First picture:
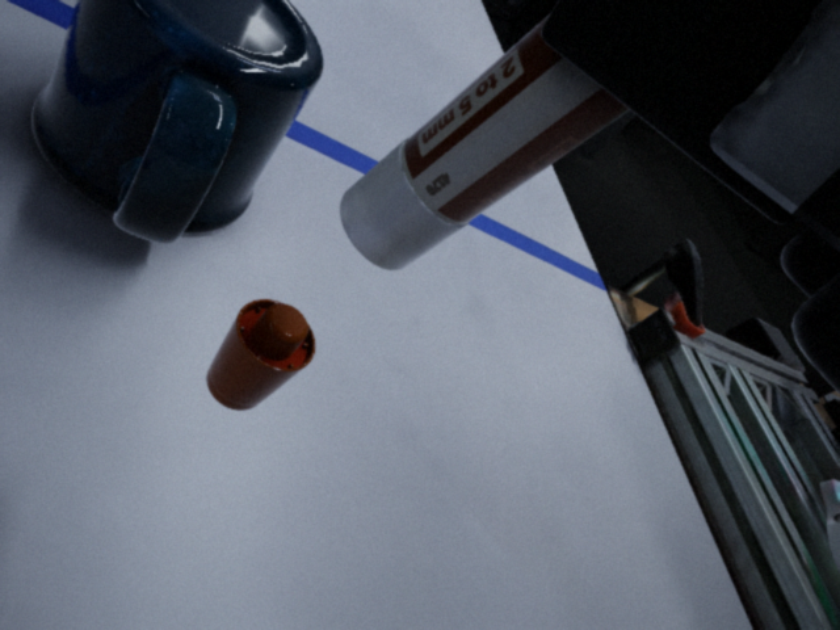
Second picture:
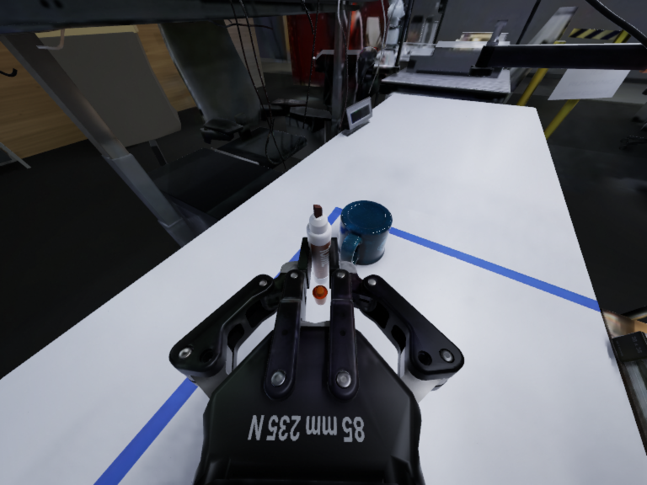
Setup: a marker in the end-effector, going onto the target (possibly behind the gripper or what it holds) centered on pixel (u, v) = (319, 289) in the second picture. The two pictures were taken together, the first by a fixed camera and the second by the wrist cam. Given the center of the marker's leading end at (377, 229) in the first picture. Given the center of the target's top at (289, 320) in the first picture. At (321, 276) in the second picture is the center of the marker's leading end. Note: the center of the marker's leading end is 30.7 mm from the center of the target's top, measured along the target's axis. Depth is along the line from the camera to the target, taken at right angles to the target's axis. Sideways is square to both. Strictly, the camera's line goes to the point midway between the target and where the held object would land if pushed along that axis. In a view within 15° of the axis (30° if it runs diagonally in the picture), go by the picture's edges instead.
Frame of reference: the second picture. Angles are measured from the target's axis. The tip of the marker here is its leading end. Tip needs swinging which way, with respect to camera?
Toward the camera.

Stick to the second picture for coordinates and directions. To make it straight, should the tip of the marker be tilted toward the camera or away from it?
The tip should be tilted 10° toward the camera.

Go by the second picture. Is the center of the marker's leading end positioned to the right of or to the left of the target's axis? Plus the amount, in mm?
right, 2.9 mm

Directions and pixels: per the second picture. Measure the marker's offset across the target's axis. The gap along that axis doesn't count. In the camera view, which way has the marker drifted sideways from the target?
To the right
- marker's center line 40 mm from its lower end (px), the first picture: (549, 94)
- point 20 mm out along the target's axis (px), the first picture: (336, 263)
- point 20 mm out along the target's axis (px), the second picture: (319, 281)
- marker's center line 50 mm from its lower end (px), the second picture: (320, 255)
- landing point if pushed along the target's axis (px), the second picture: (322, 290)
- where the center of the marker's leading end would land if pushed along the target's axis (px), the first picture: (300, 318)
